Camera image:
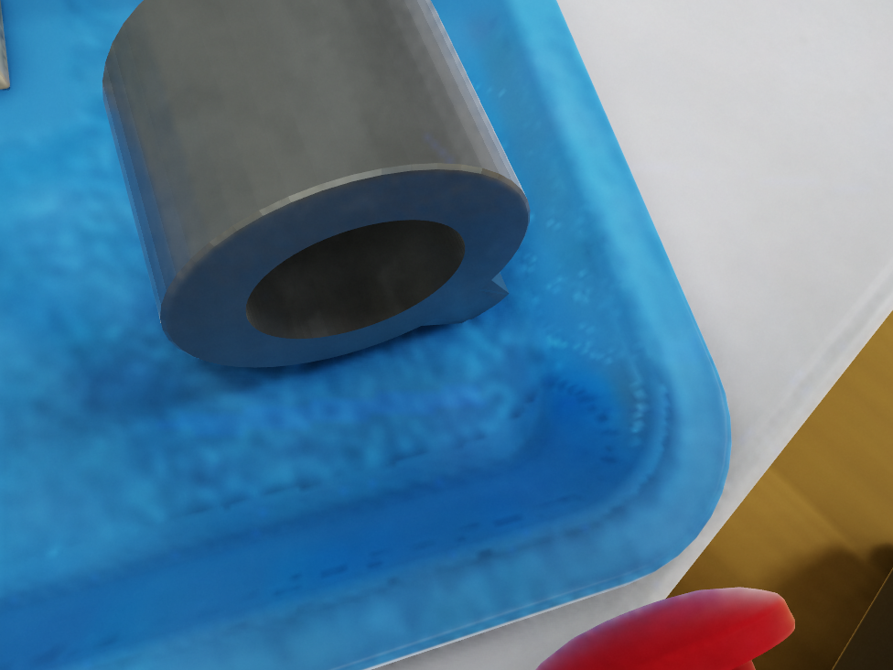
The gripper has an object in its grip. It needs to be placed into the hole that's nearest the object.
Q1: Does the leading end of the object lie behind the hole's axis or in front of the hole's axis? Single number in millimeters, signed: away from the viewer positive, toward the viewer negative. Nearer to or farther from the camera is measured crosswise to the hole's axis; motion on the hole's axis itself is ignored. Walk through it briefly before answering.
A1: Leading end at (633, 612), hole at (360, 285)
Gap along the axis ≈ 67.6 mm
Pushed straight in, it lands at (460, 218)
Its miss has a component of 25.0 px toward the viewer
Scale that way ≈ 2.43 px/mm
Offset = 25.0 / 2.43 = 10.3 mm
So: -10.3

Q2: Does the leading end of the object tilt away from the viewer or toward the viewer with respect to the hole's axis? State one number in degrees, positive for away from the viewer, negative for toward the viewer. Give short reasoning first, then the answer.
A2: If it were straight, the object would be seen about 98° from end-on
It's seen about 93° from end-on
Its rear end leans 98 - 93 = 5° toward the viewer, so its leading end points away from the viewer
So: 5

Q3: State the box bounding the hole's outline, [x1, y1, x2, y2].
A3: [246, 220, 465, 338]

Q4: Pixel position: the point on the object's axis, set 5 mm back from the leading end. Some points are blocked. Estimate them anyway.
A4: (649, 648)

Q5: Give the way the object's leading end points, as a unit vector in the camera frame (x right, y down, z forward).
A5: [-0.33, -0.86, 0.38]

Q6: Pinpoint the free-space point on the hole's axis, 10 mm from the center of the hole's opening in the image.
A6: (377, 332)

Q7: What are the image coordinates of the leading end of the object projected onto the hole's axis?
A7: (499, 658)

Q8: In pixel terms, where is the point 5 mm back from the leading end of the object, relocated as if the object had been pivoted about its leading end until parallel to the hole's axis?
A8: (649, 648)

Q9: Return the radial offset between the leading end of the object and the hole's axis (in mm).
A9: 23.5 mm
